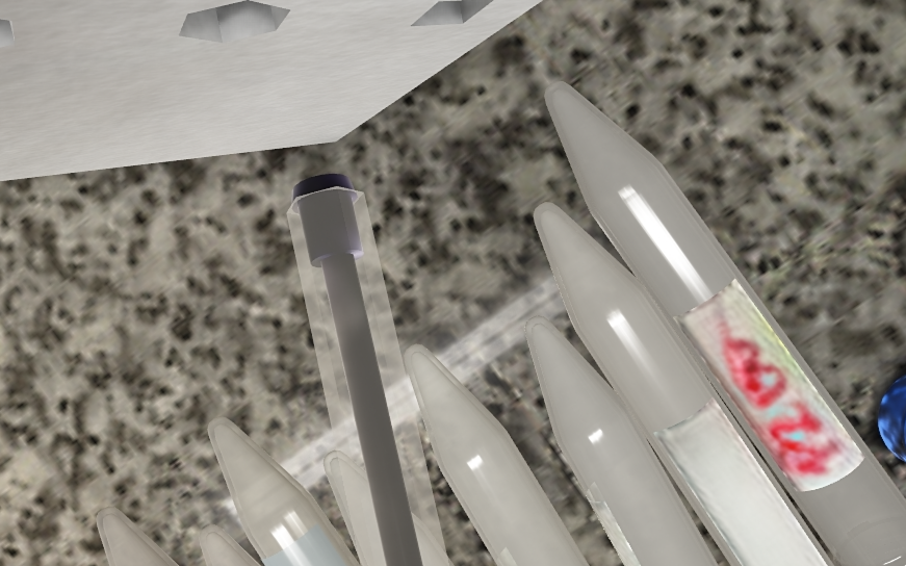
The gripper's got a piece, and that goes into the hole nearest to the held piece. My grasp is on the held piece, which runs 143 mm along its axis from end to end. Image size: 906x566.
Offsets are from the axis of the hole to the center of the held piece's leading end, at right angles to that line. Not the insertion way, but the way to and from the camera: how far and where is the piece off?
0.6 mm too close to the camera
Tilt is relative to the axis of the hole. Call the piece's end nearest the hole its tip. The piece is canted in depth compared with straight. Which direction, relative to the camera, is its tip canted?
Away from the camera
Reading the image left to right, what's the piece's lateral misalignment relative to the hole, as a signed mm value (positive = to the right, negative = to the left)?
+5.2 mm
